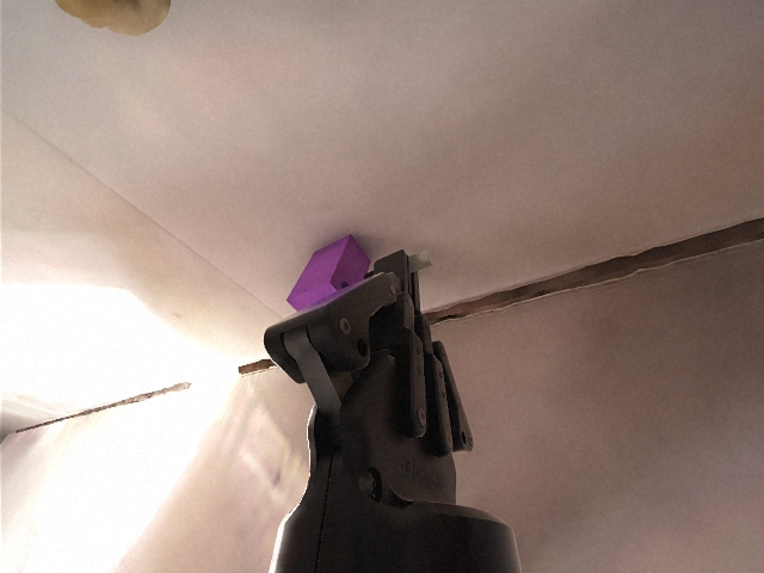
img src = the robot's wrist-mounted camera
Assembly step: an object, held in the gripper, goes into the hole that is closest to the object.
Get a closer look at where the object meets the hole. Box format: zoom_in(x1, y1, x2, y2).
zoom_in(300, 210, 420, 330)
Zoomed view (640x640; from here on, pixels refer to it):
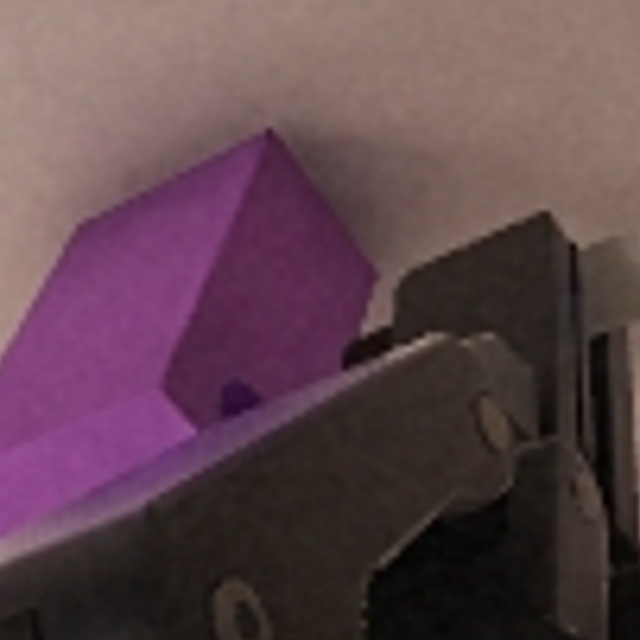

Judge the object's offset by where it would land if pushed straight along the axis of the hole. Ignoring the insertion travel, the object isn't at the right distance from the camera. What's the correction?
Bring it closer to the camera.

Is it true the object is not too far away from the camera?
No
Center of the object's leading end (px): (362, 378)
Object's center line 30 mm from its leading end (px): (575, 293)
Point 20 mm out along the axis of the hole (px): (376, 369)
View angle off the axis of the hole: 57 degrees
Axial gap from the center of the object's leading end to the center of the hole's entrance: 1.6 cm
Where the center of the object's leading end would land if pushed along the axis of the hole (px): (261, 419)
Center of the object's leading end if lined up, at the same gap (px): (349, 379)
